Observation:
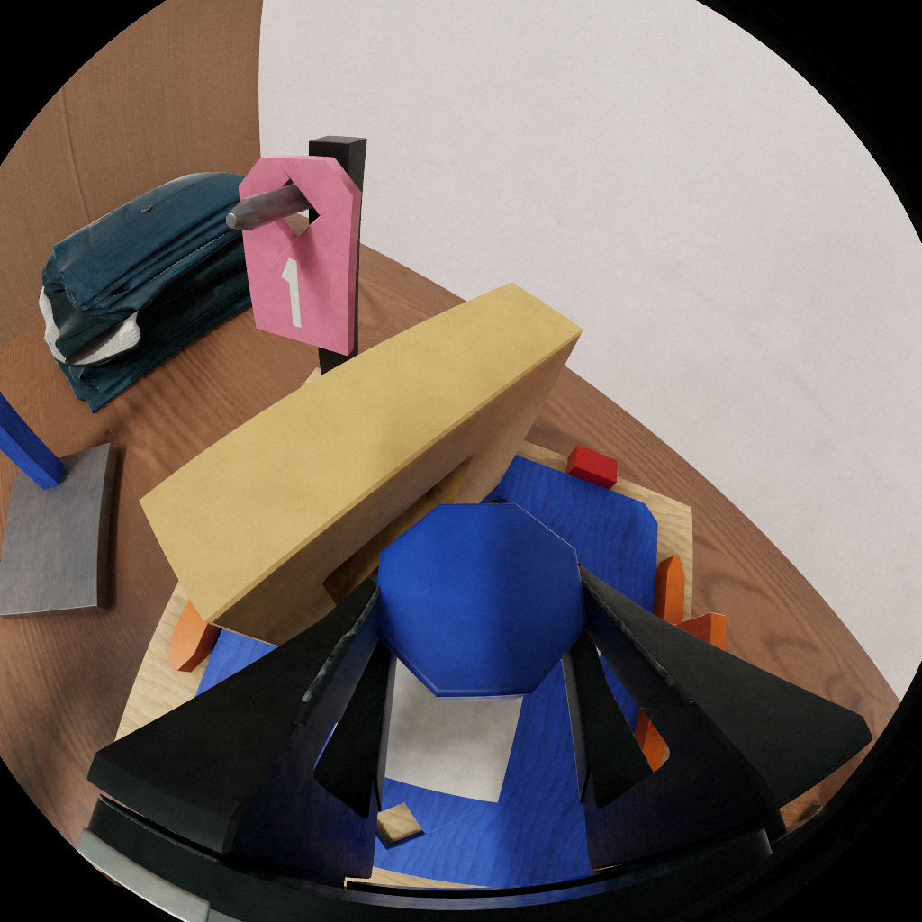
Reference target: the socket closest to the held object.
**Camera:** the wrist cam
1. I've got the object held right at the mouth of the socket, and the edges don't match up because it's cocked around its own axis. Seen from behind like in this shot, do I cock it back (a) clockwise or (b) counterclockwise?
a

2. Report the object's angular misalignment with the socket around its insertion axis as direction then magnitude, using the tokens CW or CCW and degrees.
CCW 3

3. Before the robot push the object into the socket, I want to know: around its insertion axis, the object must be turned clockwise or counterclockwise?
Clockwise

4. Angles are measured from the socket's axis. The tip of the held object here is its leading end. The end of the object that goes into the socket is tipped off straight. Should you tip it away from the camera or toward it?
toward
